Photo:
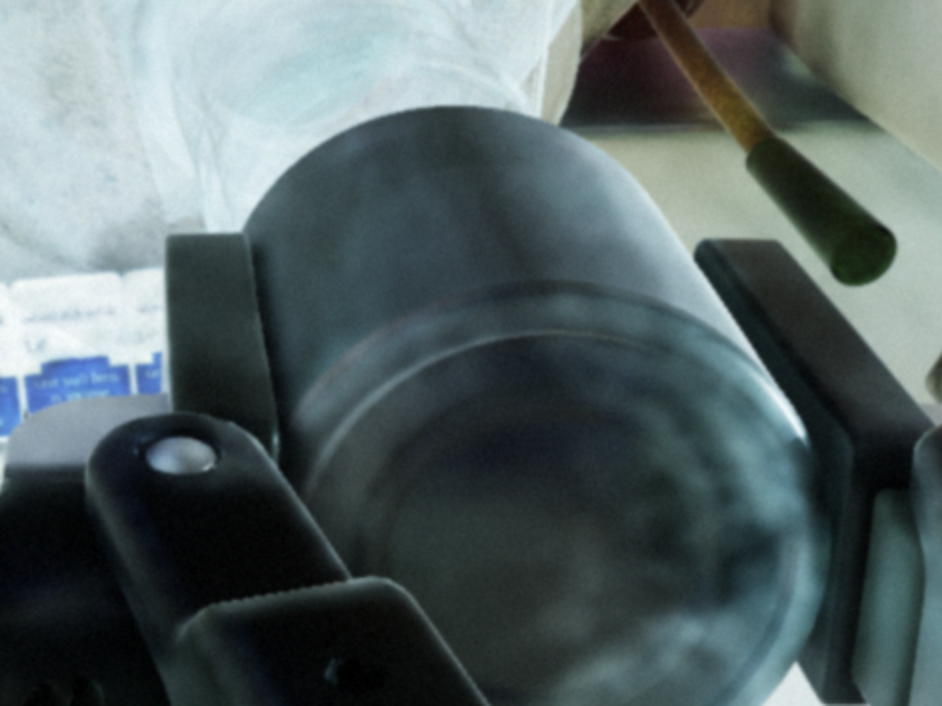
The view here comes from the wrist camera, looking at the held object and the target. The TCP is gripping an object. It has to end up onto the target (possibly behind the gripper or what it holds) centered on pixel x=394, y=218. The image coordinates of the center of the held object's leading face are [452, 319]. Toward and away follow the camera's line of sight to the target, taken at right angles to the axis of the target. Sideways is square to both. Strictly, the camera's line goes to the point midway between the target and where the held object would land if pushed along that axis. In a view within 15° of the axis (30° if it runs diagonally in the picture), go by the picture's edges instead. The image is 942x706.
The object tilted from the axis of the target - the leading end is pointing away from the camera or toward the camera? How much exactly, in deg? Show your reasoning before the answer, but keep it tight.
Leading end at [452, 319]
30 mm back along its center line: [516, 477]
If it were straight, that would be at [564, 523]
The difference has a component of 57.7 px toward the camera
At about 10.47 px/mm, that's 57.7 / 10.47 = 5.5 mm
Its tail end leans asin(5.5 / 30) = 11° that way, so its leading end points away from the camera
So: away, 11°
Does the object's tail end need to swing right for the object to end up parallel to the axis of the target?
yes
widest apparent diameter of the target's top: 339 px
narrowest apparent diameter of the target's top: 290 px
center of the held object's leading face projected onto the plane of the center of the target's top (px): [395, 216]
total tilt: 11°
